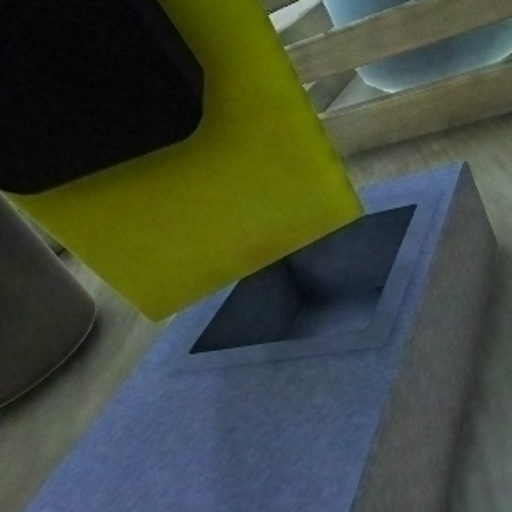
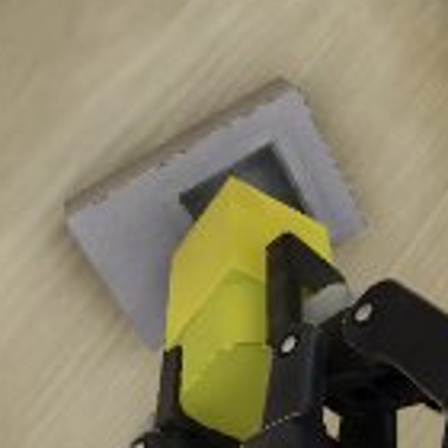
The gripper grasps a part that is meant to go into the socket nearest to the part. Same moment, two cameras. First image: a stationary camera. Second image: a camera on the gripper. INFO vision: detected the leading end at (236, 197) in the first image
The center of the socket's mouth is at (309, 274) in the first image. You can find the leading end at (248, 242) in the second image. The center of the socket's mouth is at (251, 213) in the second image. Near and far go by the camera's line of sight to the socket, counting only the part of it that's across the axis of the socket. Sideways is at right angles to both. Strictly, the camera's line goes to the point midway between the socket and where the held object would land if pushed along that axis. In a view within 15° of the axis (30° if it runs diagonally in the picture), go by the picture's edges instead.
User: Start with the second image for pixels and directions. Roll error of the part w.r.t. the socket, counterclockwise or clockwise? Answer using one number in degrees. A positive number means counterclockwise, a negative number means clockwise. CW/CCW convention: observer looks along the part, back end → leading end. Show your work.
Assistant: Across its leading end, its midline runs from (200, 217) to (295, 266)
Matched to the socket, that would run from (222, 200) to (273, 282)
So it's rolled about 31° counterclockwise
Final answer: 31

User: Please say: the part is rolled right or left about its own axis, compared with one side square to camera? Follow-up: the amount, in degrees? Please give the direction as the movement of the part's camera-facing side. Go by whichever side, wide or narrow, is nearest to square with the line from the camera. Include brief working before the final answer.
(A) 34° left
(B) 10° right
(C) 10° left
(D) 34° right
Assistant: Across its leading end, its midline runs from (200, 217) to (295, 266)
Square to the camera, that would run from (192, 244) to (305, 240)
So it's rolled about 34° right
Final answer: D

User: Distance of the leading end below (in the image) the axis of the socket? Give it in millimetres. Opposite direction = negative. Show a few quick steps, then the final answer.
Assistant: Leading end at (248, 242), socket at (251, 213)
Gap along the axis ≈ 18.7 mm
Pushed straight in, it lands at (235, 221)
Its miss has a component of 6.7 px toward the bottom of the picture
Scale that way ≈ 3.22 px/mm
Offset = 6.7 / 3.22 = 2.1 mm
Final answer: 2.1

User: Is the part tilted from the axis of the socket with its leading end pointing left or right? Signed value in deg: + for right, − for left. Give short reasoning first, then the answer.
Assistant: Leading end at (248, 242)
50 mm back along its center line: (253, 372)
If it were straight, that would be at (297, 319)
The difference has a component of 41.0 px left
At about 4.44 px/mm, that's 41.0 / 4.44 = 9.2 mm
Its back end leans asin(9.2 / 50) = 11° that way, so its leading end points right
Final answer: 11

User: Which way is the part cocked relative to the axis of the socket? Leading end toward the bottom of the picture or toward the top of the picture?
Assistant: up

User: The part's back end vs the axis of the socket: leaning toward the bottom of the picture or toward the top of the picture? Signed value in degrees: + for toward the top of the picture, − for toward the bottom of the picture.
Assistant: -16
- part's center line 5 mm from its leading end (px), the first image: (219, 173)
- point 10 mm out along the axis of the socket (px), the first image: (280, 226)
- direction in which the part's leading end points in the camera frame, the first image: [0.27, 0.59, 0.76]
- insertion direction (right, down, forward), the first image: [0.37, 0.78, 0.51]
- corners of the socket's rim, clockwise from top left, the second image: (176, 196), (274, 139), (322, 230), (229, 284)
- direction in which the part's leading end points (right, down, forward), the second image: [-0.06, -0.50, 0.86]
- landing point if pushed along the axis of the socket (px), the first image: (296, 294)
